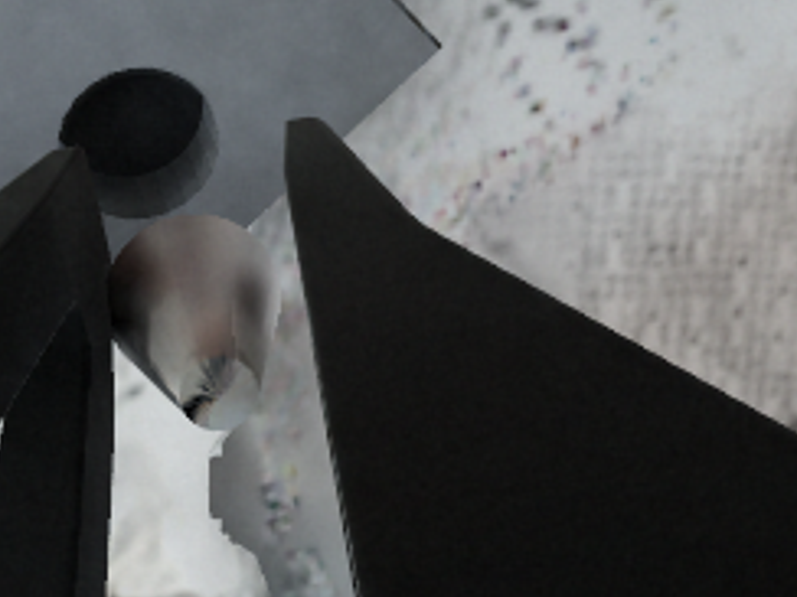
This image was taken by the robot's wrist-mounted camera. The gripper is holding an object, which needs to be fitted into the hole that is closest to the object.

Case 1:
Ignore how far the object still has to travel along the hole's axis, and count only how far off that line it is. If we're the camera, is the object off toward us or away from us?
away from us

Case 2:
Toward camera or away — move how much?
3.5 mm toward the camera.

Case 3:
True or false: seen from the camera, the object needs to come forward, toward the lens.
True

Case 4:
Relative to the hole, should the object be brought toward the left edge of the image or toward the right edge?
It should be brought toward the left edge.

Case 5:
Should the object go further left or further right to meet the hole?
left

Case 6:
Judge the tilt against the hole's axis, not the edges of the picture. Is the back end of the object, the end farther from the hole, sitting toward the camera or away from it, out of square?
Toward the camera

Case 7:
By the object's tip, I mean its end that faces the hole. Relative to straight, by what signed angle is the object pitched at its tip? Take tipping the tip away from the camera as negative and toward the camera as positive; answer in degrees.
-6°
